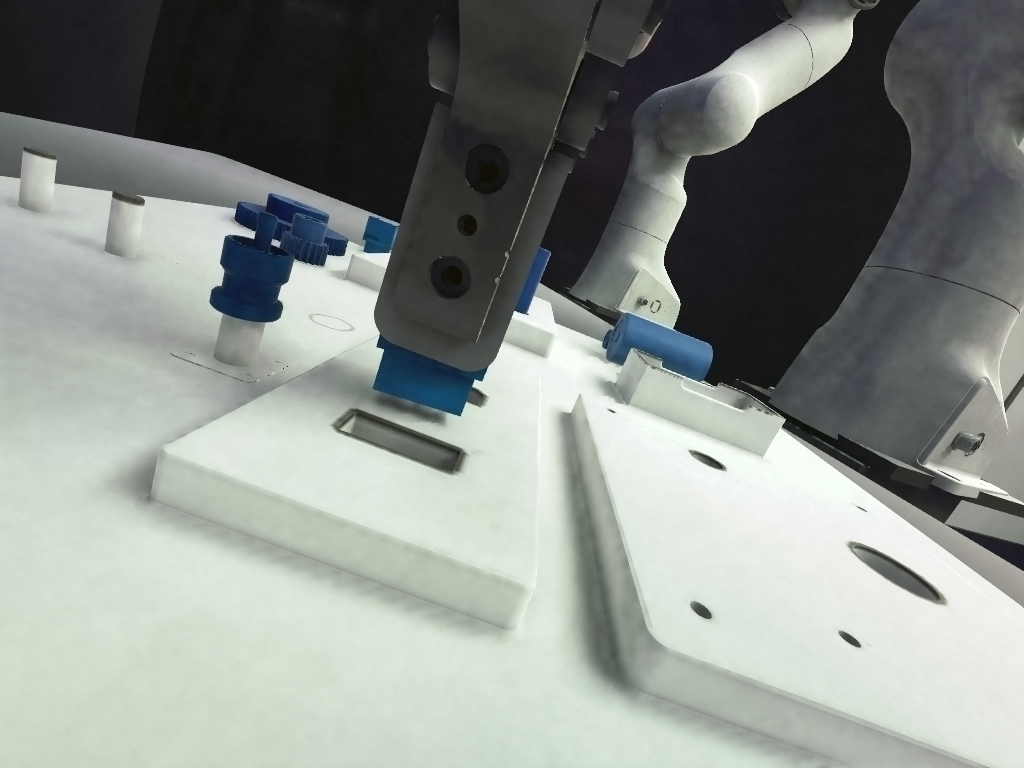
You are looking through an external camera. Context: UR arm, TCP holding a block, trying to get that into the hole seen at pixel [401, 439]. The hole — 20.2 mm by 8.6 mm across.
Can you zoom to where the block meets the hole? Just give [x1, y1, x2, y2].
[290, 270, 530, 510]
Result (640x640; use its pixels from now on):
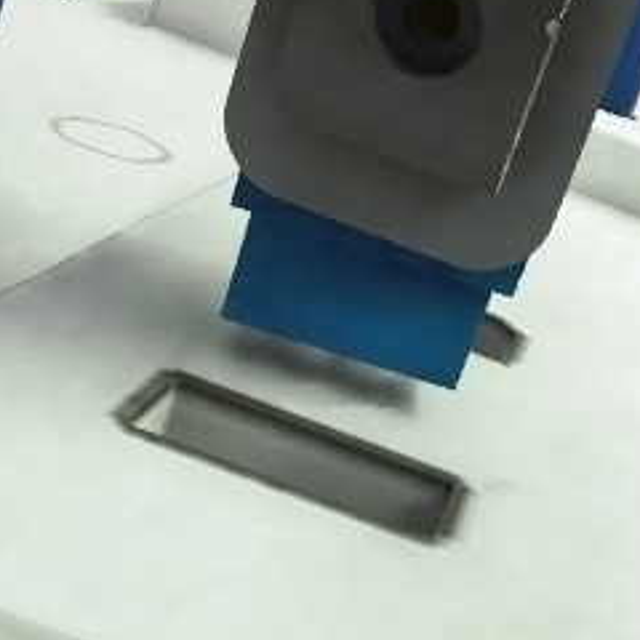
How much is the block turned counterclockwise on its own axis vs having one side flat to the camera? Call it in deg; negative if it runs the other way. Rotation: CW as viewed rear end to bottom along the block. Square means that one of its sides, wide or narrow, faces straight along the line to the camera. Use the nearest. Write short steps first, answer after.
Across its bottom, its midline runs from [227, 303] to [457, 376]
Square to the camera, that would run from [227, 301] to [457, 378]
So it's rolled about 2° counterclockwise
Answer: 2
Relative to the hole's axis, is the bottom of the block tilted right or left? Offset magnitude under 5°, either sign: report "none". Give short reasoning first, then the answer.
Bottom at [344, 340]
10 mm back along its center line: [386, 219]
If it were straight, that would be at [386, 219]
The difference has a component of 0.1 px left
At about 13.89 px/mm, that's 0.1 / 13.89 = 0.0 mm
Its rear end leans asin(0.0 / 10) = 0° that way
Answer: none
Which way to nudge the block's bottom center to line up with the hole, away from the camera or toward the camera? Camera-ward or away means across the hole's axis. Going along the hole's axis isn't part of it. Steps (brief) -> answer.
Bottom at [344, 340], hole at [298, 452]
Gap along the axis ≈ 3.1 mm
Pushed straight in, it lands at [331, 377]
Its miss has a component of 81.8 px away from the camera
Scale that way ≈ 5.85 px/mm
Offset = 81.8 / 5.85 = 14.0 mm
Answer: toward
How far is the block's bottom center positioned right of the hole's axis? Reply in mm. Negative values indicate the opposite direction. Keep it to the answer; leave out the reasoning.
0.5
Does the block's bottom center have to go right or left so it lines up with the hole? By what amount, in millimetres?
left, 0.5 mm
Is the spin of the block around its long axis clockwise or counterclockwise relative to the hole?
counterclockwise
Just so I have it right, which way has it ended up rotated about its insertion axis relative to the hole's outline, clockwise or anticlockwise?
Anticlockwise
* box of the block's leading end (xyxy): [219, 289, 457, 393]
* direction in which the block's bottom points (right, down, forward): [-0.36, 0.89, 0.27]
